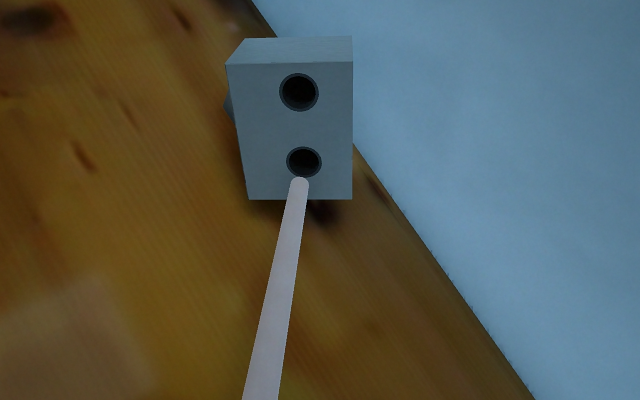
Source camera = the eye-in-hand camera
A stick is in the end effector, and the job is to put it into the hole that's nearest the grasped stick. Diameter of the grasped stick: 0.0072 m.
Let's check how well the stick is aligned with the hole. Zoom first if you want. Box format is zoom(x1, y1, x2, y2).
zoom(240, 120, 370, 250)
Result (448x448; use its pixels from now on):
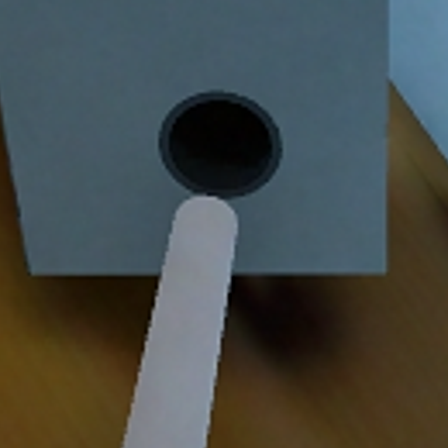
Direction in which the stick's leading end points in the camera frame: [0.05, -0.53, 0.85]
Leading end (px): [206, 221]
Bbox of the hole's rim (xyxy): [168, 100, 272, 190]
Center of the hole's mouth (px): [220, 146]
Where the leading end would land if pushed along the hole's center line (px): [221, 131]
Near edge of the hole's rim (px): [228, 101]
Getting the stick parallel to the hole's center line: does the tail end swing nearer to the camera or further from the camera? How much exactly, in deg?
Further, 4°
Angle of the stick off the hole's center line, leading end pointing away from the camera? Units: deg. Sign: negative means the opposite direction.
4
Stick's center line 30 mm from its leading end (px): [177, 376]
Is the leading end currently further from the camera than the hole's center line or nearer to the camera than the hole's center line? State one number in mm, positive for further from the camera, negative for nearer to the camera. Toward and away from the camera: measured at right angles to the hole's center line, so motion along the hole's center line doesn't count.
-2.1
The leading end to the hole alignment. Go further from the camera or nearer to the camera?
Further
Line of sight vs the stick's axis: 30°
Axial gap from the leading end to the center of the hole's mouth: 20.7 mm
